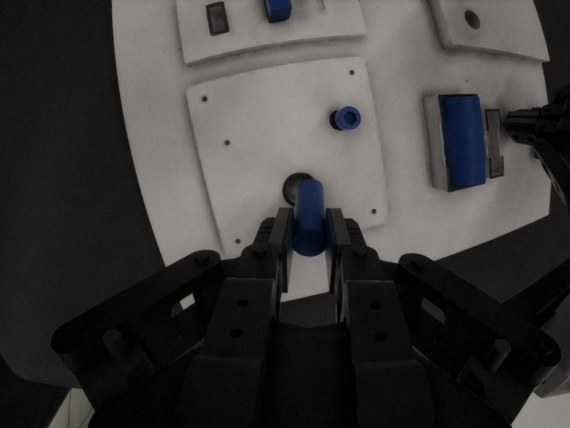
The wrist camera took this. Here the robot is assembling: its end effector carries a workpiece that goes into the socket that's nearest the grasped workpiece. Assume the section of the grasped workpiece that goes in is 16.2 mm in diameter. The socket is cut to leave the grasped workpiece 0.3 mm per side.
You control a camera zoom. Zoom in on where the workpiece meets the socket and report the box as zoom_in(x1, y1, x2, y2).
zoom_in(270, 170, 370, 270)
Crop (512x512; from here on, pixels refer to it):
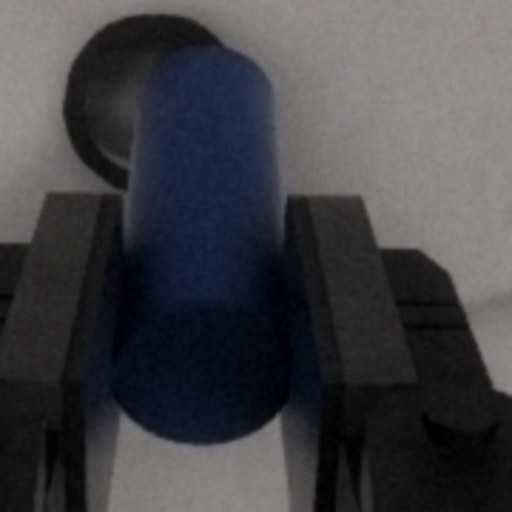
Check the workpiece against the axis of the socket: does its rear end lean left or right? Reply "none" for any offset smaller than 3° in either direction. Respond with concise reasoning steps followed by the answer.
Leading end at (206, 106)
30 mm back along its center line: (203, 248)
If it were straight, that would be at (260, 162)
The difference has a component of 51.0 px left
At about 10.14 px/mm, that's 51.0 / 10.14 = 5.0 mm
Its rear end leans asin(5.0 / 30) = 10° that way, so its leading end points right
Answer: left
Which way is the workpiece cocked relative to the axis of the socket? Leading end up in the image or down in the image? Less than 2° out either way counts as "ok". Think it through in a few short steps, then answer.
Leading end at (206, 106)
30 mm back along its center line: (203, 248)
If it were straight, that would be at (260, 162)
The difference has a component of 89.8 px down in the image
At about 10.09 px/mm, that's 89.8 / 10.09 = 8.9 mm
Its rear end leans asin(8.9 / 30) = 17° that way, so its leading end points up in the image
Answer: up
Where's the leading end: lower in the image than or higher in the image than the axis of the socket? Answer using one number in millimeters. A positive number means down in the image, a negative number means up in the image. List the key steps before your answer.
Leading end at (206, 106), socket at (156, 106)
Gap along the axis ≈ 4.1 mm
Pushed straight in, it lands at (200, 100)
Its miss has a component of 5.6 px up in the image
Scale that way ≈ 8.31 px/mm
Offset = 5.6 / 8.31 = 0.7 mm
Answer: -0.7
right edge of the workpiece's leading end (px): (275, 111)
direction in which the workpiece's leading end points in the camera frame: [0.09, -0.54, 0.84]
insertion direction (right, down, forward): [-0.08, -0.26, 0.96]
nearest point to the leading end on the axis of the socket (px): (161, 112)
